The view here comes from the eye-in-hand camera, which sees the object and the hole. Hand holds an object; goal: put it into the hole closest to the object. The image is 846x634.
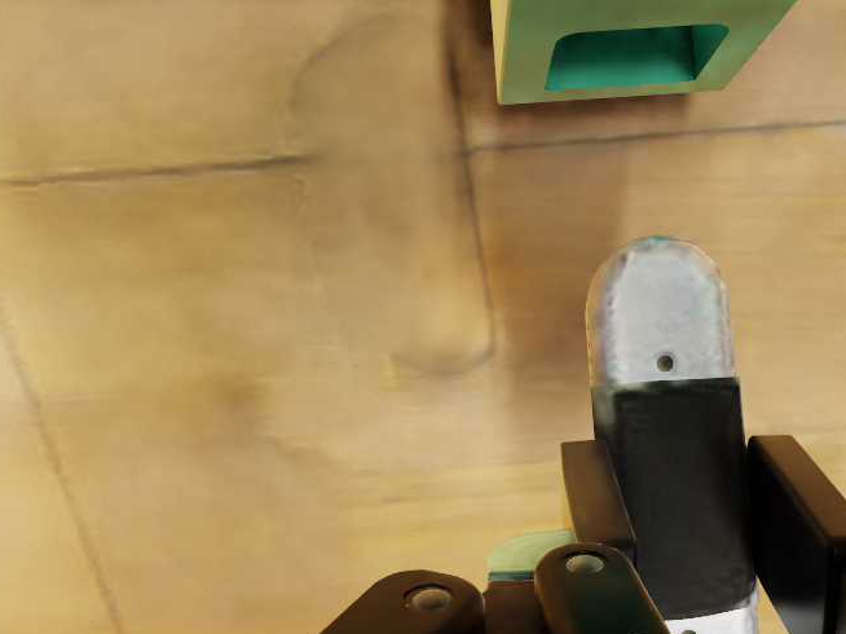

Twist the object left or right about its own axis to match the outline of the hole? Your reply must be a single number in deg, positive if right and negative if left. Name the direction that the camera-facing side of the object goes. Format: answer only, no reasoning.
6
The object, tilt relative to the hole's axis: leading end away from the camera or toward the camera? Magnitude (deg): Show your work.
Leading end at (648, 243)
50 mm back along its center line: (672, 529)
If it were straight, that would be at (669, 529)
The difference has a component of 0.2 px toward the camera
At about 0.83 px/mm, that's 0.2 / 0.83 = 0.2 mm
Its tail end leans asin(0.2 / 50) = 0° that way
Final answer: 0°
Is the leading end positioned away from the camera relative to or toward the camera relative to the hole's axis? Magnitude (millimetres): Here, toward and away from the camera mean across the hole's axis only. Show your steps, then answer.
Leading end at (648, 243), hole at (631, 59)
Gap along the axis ≈ 31.8 mm
Pushed straight in, it lands at (634, 64)
Its miss has a component of 4.9 px away from the camera
Scale that way ≈ 1.86 px/mm
Offset = 4.9 / 1.86 = 2.6 mm
Final answer: 2.6 mm away
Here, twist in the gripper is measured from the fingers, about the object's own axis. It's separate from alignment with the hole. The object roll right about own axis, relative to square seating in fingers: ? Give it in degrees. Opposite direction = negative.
-5
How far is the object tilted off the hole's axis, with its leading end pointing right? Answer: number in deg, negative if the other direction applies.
-1
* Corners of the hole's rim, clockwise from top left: (557, 33), (736, 22), (694, 81), (543, 91)
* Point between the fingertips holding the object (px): (674, 491)
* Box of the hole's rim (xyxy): [543, 22, 736, 91]
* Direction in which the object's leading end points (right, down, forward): [-0.08, -1.00, 0.03]
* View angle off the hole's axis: 72°
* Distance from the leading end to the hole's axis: 2.6 mm
